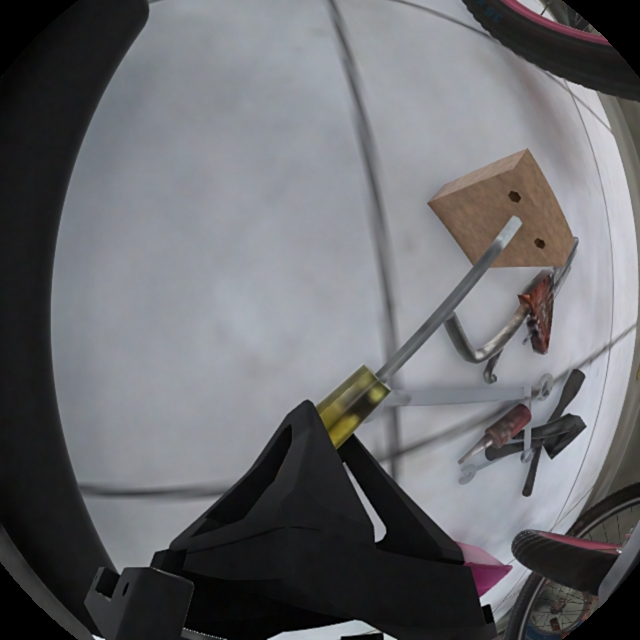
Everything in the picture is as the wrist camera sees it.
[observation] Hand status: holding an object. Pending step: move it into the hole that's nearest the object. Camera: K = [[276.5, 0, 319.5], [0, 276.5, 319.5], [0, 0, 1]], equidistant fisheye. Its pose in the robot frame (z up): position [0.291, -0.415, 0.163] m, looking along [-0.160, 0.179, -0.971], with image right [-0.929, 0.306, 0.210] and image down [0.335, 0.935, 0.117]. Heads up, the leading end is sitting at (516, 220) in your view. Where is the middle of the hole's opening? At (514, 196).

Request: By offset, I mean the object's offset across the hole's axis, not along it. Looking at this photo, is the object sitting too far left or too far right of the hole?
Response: It's sitting too far right.
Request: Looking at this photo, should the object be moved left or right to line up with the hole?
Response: It should be moved left.
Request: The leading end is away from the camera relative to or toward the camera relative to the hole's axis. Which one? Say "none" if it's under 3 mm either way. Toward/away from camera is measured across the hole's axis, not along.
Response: Toward
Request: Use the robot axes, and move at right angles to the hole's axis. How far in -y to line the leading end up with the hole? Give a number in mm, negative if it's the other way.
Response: 2.9
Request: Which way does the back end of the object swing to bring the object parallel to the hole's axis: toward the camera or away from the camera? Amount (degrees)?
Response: Toward, 6.8°
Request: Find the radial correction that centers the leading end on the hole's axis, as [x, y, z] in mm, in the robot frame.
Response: [1.5, -2.9, -8.4]
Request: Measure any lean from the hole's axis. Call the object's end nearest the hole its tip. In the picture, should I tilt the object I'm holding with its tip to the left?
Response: Yes
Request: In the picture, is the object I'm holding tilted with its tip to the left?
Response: No
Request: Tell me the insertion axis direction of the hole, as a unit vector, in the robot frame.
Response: [-0.89, -0.46, 0.00]
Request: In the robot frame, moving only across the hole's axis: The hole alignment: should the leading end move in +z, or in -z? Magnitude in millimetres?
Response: -z, 8.4 mm
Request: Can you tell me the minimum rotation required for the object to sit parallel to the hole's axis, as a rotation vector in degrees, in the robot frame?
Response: [3, -6, -1]
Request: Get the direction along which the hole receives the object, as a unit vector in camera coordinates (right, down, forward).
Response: [0.68, -0.73, 0.06]
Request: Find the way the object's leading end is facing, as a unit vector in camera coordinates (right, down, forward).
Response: [0.69, -0.72, -0.07]
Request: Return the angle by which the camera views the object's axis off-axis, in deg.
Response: 51.4°
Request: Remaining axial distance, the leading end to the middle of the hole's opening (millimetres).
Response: 19.9 mm
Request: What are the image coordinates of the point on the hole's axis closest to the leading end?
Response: (500, 217)
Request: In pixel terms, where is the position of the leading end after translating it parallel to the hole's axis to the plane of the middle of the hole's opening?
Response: (529, 198)
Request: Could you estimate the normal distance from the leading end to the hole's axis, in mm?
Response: 9.0 mm
